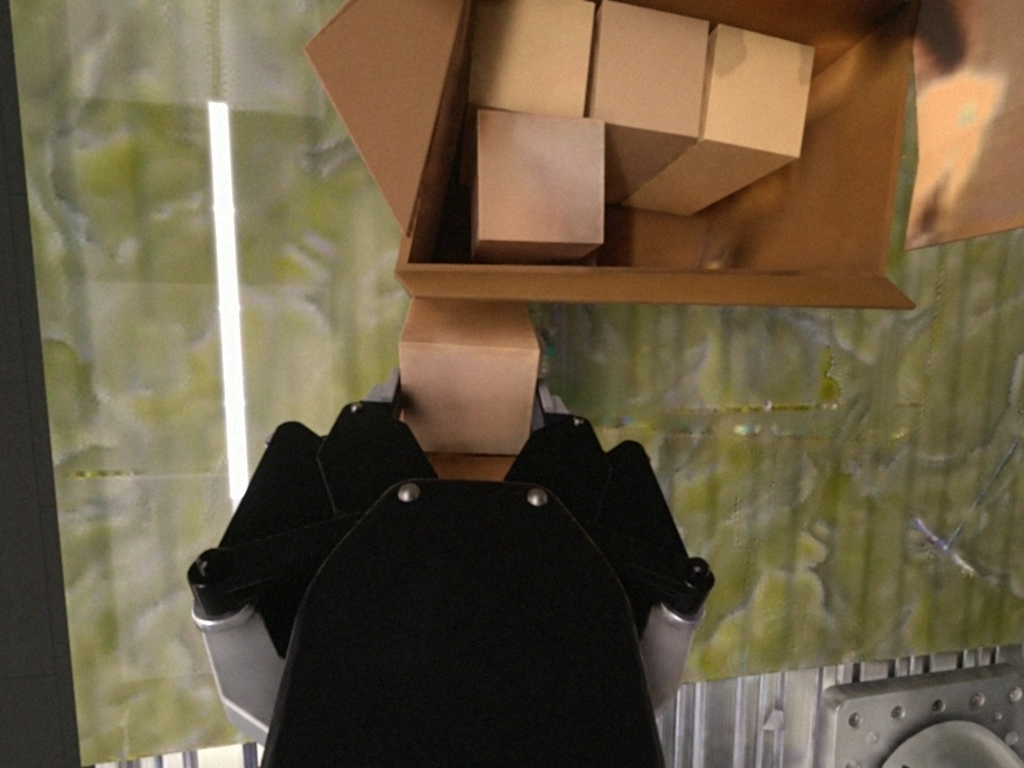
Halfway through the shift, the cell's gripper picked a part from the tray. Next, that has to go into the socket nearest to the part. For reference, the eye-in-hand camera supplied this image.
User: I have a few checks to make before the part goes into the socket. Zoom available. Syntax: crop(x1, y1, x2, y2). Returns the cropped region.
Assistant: crop(350, 240, 600, 490)
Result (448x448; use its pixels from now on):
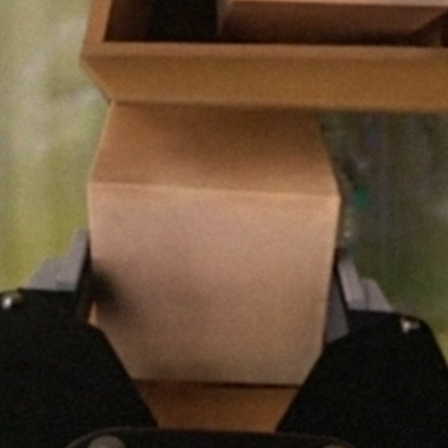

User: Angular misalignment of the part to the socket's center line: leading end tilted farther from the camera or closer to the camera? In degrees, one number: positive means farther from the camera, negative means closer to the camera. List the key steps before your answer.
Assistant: If it were straight, the part would be seen about 62° from end-on
It's seen about 53° from end-on
Its back end leans 62 - 53 = 9° closer to the camera, so its leading end points farther from the camera
Answer: 9

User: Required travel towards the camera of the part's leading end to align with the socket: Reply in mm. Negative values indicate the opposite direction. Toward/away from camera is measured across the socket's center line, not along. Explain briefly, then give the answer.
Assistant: Leading end at (210, 315), socket at (210, 333)
Gap along the axis ≈ 9.1 mm
Pushed straight in, it lands at (208, 342)
Its miss has a component of 8.2 px closer to the camera
Scale that way ≈ 1.66 px/mm
Offset = 8.2 / 1.66 = 4.9 mm
Answer: -4.9

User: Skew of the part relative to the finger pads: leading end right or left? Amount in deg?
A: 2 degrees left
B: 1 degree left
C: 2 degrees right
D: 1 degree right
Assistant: C

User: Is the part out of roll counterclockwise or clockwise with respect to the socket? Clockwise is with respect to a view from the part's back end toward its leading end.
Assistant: Clockwise

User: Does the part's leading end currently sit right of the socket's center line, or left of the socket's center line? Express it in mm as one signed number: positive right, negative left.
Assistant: -0.4

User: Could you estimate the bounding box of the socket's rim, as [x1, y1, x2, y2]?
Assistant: [105, 288, 322, 390]

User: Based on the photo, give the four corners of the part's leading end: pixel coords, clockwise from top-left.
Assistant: (121, 256), (297, 263), (317, 386), (98, 381)

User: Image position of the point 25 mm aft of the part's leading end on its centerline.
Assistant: (214, 243)

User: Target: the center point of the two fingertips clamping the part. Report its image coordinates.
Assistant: (213, 261)

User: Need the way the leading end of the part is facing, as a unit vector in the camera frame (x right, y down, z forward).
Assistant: [-0.10, 0.84, 0.54]
